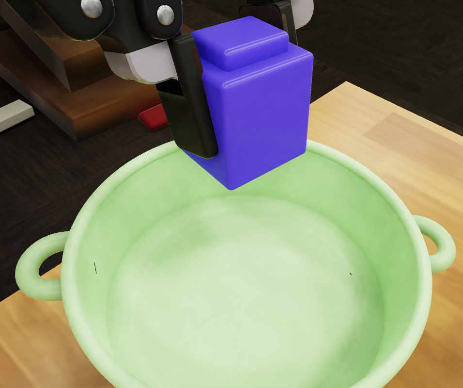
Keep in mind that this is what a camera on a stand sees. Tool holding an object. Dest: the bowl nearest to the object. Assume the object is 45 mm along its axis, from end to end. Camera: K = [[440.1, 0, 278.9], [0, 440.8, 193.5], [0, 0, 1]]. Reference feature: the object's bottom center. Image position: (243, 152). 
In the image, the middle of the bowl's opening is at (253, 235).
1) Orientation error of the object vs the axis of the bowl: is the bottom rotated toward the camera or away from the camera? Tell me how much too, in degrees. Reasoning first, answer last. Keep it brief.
If it were straight, the object would be seen about 51° from end-on
It's seen about 54° from end-on
Its back end leans 54 - 51 = 3° away from the camera, so its bottom points toward the camera
Answer: Toward, 3 degrees
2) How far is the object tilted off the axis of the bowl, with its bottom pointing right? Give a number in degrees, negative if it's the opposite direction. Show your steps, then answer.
Bottom at (243, 152)
30 mm back along its center line: (241, 78)
If it were straight, that would be at (247, 80)
The difference has a component of 6.3 px left
At about 3.07 px/mm, that's 6.3 / 3.07 = 2.1 mm
Its back end leans asin(2.1 / 30) = 4° that way, so its bottom points right
Answer: +4
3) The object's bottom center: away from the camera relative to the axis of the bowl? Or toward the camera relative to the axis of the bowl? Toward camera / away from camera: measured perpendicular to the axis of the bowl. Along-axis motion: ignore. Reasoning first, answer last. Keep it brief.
Bottom at (243, 152), bowl at (253, 235)
Gap along the axis ≈ 42.9 mm
Pushed straight in, it lands at (240, 227)
Its miss has a component of 7.3 px away from the camera
Scale that way ≈ 1.74 px/mm
Offset = 7.3 / 1.74 = 4.2 mm
Answer: Away
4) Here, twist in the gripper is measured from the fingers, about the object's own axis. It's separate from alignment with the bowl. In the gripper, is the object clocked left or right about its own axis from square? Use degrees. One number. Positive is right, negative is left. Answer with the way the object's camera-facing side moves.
-3
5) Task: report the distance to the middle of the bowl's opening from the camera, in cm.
19.3 cm
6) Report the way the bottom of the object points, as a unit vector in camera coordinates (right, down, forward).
[-0.03, 0.75, 0.66]
